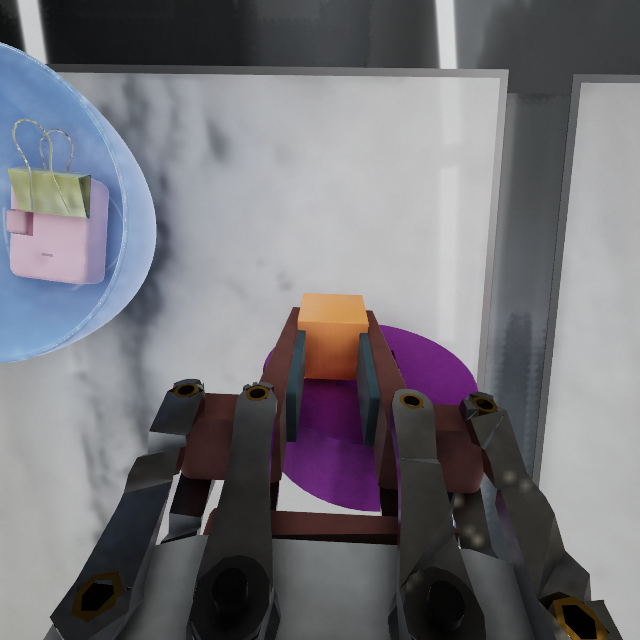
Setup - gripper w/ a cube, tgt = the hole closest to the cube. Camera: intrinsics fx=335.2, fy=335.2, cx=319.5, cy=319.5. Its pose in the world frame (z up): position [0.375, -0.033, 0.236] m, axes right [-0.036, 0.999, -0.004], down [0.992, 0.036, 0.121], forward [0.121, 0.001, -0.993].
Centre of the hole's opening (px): (367, 366)
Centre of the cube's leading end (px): (330, 360)
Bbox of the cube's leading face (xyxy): [297, 343, 362, 381]
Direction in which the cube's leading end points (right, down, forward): [-0.03, 0.90, 0.44]
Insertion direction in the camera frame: [-0.03, 0.90, 0.43]
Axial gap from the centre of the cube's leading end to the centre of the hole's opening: 2.1 mm
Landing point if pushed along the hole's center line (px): (330, 364)
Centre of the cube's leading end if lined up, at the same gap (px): (367, 362)
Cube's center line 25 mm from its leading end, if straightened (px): (332, 310)
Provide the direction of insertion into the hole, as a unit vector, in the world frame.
[0.95, 0.00, -0.32]
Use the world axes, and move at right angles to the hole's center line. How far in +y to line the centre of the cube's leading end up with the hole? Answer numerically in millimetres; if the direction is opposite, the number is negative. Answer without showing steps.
17.2
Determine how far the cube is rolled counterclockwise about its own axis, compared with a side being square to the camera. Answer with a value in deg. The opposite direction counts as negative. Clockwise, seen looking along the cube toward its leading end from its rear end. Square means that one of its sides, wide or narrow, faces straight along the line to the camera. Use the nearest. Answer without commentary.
1
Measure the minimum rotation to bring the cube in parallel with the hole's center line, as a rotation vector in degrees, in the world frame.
[0, -1, 0]
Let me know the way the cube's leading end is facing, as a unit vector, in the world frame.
[0.95, 0.00, -0.33]
